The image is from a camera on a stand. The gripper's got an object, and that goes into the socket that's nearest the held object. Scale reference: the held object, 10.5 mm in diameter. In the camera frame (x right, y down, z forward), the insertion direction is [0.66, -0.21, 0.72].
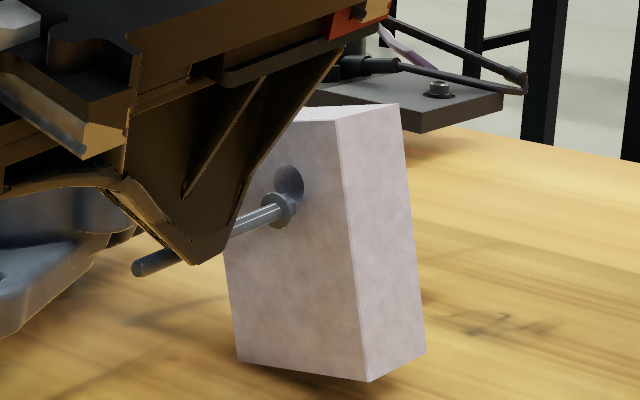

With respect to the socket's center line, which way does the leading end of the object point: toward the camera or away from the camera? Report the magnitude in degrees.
Away, 3 degrees
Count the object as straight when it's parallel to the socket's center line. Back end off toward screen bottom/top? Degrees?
Toward screen bottom, 4°
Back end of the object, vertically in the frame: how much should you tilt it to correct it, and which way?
4°, up
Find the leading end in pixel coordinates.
[288, 205]
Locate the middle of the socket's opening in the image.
[288, 184]
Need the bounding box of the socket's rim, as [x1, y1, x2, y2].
[273, 164, 304, 204]
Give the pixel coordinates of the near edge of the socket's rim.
[302, 179]
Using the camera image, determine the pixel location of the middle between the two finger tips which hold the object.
[176, 262]
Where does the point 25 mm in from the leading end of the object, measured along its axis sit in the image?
[230, 230]
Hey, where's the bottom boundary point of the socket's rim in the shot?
[294, 204]
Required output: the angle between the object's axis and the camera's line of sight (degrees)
42 degrees
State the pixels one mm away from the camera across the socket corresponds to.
2.5
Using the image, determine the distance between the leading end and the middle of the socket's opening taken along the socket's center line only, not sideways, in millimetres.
3 mm
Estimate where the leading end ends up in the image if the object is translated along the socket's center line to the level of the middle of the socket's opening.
[295, 203]
